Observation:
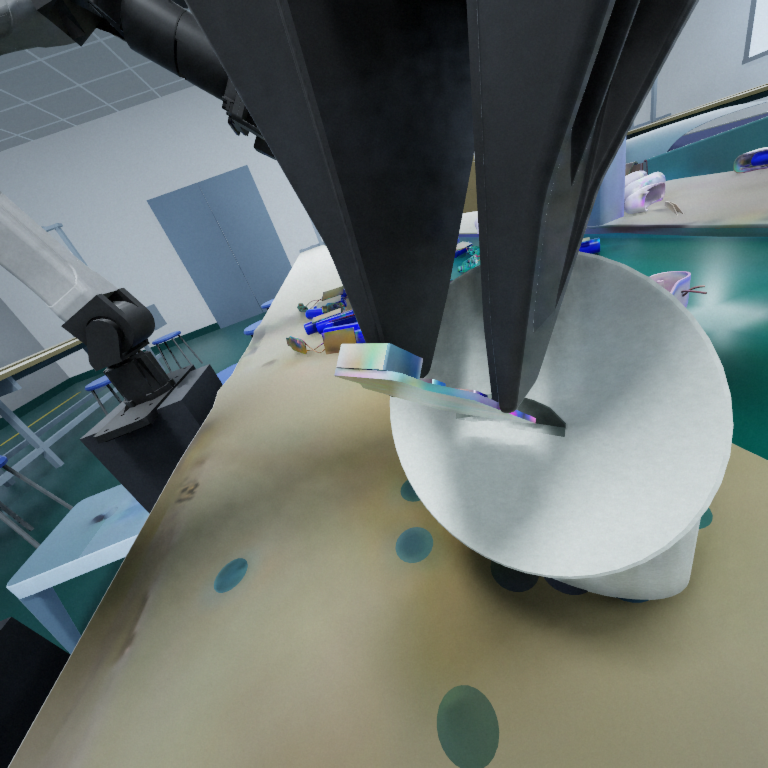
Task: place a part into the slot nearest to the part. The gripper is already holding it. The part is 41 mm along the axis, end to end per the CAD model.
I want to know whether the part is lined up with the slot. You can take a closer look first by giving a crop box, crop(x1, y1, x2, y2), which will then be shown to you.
crop(230, 270, 590, 630)
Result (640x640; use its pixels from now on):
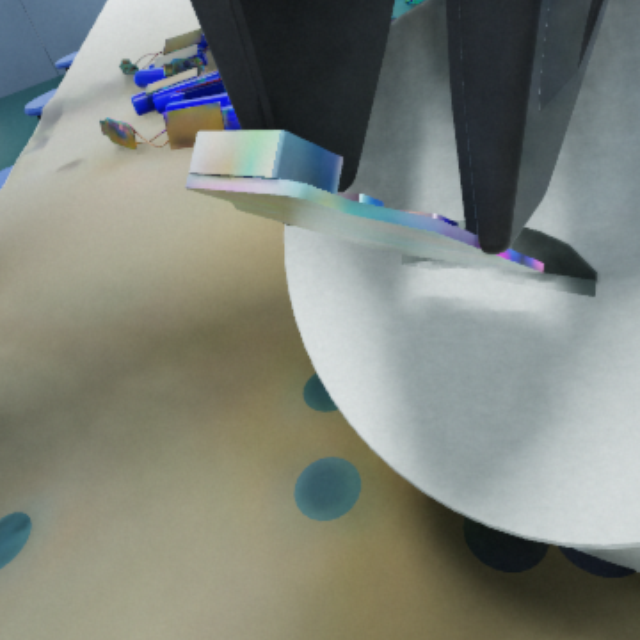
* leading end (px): (462, 255)
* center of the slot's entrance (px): (489, 250)
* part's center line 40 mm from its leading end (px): (233, 178)
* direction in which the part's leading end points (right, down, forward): [0.64, 0.20, 0.74]
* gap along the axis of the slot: 7 mm

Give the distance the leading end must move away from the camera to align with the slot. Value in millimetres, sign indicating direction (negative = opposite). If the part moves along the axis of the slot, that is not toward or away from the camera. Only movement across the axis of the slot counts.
0

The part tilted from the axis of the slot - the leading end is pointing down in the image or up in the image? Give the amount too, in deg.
down, 11 degrees

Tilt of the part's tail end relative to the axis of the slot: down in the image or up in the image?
up

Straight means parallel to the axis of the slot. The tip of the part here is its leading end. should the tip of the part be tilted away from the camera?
no
